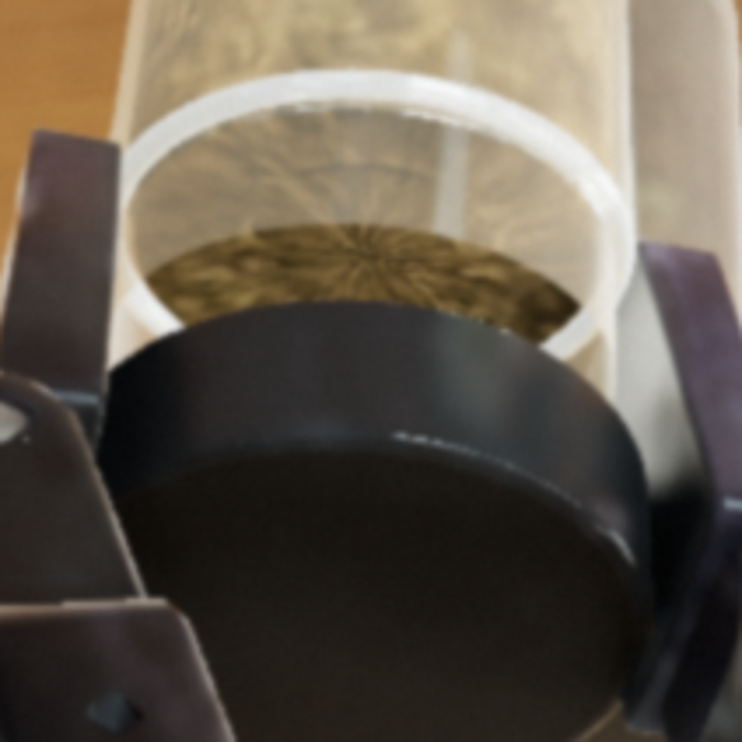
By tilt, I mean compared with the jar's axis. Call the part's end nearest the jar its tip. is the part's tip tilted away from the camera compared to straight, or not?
yes
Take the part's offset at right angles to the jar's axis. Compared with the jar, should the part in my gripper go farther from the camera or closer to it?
It should go closer to the camera.
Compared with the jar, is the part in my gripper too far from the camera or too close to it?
It's too far from the camera.
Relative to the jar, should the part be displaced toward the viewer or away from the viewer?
Toward the viewer
